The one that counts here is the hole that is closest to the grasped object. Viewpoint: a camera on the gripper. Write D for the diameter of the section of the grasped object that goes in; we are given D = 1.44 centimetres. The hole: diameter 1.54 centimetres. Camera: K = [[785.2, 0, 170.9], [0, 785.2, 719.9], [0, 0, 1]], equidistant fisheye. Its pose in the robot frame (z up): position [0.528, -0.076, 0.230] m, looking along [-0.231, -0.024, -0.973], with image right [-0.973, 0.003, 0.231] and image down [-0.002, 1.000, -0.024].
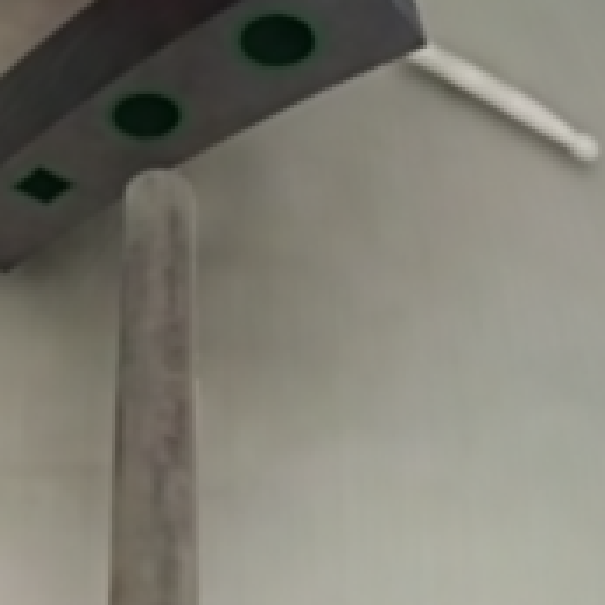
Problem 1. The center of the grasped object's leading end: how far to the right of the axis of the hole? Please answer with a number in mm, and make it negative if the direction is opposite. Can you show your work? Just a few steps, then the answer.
Leading end at (159, 188), hole at (146, 116)
Gap along the axis ≈ 25.9 mm
Pushed straight in, it lands at (160, 109)
Its miss has a component of 13.4 px to the right
Scale that way ≈ 4.4 px/mm
Offset = 13.4 / 4.4 = 3.0 mm
Answer: 3.0
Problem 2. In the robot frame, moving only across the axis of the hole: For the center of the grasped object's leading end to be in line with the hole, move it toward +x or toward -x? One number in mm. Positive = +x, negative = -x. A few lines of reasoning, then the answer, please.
Move to the right ≈ -3.0 mm, along [-0.98, 0.00, 0.21]
Move further from the camera ≈ 2.6 mm, along [-0.21, 0.00, -0.98]
x: -3.0 × -0.98 + 2.6 × -0.21 = 2.4 mm
Answer: 2.4
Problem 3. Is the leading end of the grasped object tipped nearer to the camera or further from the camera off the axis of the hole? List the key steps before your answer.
If it were straight, the grasped object would be seen about 50° from end-on
It's seen about 41° from end-on
Its rear end leans 50 - 41 = 9° nearer to the camera, so its leading end points further from the camera
Answer: Further
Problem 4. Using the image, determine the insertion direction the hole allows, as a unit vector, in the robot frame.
[0.00, -1.00, 0.00]
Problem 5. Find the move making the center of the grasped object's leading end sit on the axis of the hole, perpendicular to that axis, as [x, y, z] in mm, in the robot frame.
[2.5, 0.0, -3.1]
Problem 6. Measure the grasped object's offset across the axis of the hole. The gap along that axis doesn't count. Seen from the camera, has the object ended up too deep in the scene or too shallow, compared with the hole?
Too shallow
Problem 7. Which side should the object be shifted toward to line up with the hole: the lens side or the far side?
the far side
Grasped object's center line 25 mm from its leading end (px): (158, 268)
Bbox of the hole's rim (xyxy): [112, 94, 180, 137]
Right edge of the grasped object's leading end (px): (192, 188)
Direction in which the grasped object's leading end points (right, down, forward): [0.00, -0.98, 0.18]
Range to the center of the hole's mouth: 19.9 cm
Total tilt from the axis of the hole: 9 deg
